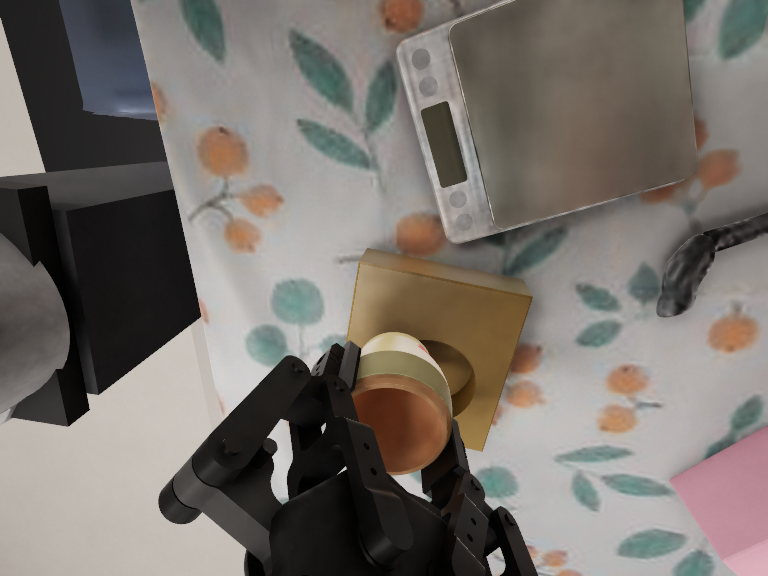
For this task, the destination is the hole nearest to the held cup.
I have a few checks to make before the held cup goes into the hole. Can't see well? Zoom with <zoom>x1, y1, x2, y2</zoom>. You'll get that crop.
<zoom>240, 140, 560, 460</zoom>
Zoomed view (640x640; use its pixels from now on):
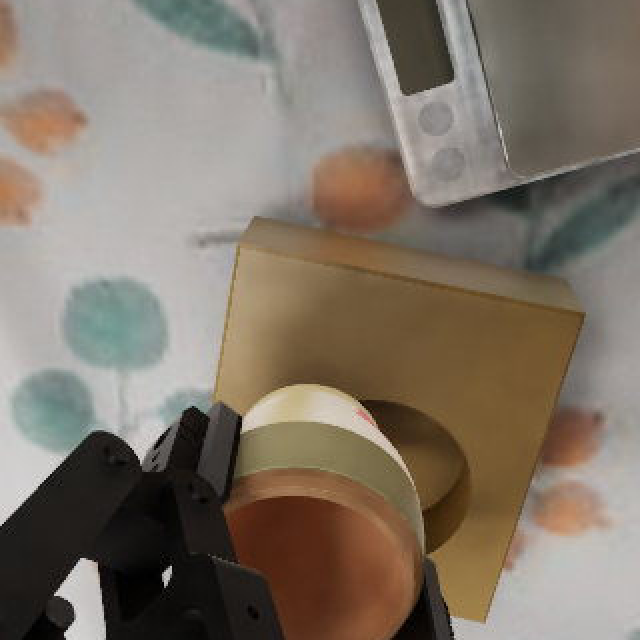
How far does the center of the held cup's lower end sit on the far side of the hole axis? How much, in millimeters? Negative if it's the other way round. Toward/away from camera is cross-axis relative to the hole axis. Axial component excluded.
-13.5
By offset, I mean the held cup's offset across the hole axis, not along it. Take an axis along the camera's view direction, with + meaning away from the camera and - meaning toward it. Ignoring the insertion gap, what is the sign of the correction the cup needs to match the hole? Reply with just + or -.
+
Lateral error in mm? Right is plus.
-19.7 mm
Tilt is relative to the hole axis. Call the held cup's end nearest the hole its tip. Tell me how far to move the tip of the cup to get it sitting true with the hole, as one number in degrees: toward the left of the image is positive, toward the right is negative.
-3°
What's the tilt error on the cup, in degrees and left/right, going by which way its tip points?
3° left
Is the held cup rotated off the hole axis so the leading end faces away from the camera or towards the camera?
towards
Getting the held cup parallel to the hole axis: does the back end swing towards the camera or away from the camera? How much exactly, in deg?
towards, 2°
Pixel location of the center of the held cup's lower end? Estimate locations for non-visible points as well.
(309, 445)
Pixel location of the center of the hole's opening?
(374, 486)
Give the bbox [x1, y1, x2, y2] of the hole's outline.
[280, 400, 471, 566]
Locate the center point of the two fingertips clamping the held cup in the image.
(302, 512)
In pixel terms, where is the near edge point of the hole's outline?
(385, 400)
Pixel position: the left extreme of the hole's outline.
(279, 473)
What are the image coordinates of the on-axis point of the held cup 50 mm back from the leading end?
(299, 566)
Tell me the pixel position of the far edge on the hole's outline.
(363, 564)
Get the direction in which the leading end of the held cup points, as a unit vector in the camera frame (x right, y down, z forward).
[0.07, -0.38, 0.92]
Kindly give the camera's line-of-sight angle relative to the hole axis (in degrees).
32°
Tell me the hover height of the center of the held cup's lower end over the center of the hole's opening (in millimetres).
5.2 mm
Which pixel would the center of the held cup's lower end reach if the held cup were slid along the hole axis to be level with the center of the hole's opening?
(311, 436)
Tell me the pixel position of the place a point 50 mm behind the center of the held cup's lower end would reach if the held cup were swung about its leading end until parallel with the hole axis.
(287, 557)
